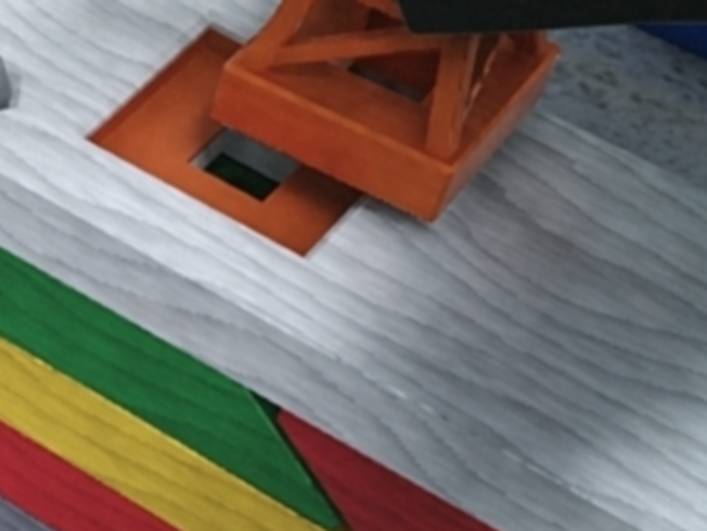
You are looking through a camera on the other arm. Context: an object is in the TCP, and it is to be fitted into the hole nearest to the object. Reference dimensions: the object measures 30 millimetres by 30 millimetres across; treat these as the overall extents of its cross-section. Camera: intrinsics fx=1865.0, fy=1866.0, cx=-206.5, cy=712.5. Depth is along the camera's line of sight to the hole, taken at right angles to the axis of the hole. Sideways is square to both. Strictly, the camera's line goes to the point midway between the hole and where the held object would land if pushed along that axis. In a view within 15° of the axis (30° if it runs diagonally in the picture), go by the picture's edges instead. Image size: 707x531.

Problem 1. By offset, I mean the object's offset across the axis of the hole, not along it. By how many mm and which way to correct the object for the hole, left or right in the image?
12.7 mm left

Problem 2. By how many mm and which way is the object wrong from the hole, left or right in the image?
12.7 mm right

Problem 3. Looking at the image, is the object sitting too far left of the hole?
No

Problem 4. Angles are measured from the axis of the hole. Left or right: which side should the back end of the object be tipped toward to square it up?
Right

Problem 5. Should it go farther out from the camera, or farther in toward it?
Farther in toward the camera, 6.5 mm.

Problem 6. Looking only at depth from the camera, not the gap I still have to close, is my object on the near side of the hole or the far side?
It's on the far side.

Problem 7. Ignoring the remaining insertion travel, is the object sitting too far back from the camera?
Yes.
